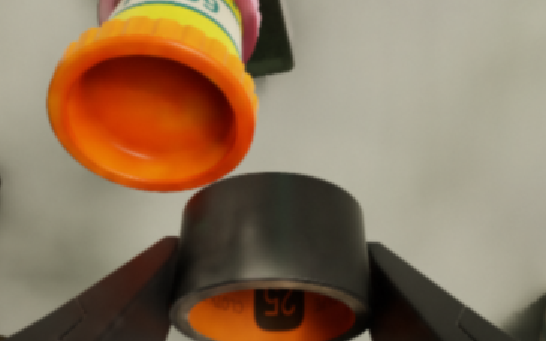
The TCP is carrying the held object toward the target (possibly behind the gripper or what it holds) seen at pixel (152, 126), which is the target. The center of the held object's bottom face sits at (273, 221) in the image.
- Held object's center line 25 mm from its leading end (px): (270, 320)
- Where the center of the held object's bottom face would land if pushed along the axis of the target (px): (273, 191)

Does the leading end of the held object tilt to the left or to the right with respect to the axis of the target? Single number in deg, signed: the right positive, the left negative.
-0.2
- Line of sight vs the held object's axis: 60.4°

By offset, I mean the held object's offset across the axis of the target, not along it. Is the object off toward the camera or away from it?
away
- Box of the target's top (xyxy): [46, 39, 254, 194]

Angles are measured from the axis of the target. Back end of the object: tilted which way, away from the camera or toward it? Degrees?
Away from the camera, 9.2°
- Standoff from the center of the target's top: 10.3 mm
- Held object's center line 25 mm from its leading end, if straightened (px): (272, 312)

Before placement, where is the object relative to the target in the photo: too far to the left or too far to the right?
It's too far to the right.

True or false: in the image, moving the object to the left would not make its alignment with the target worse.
True
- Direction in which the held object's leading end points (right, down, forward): [0.00, -0.74, 0.68]
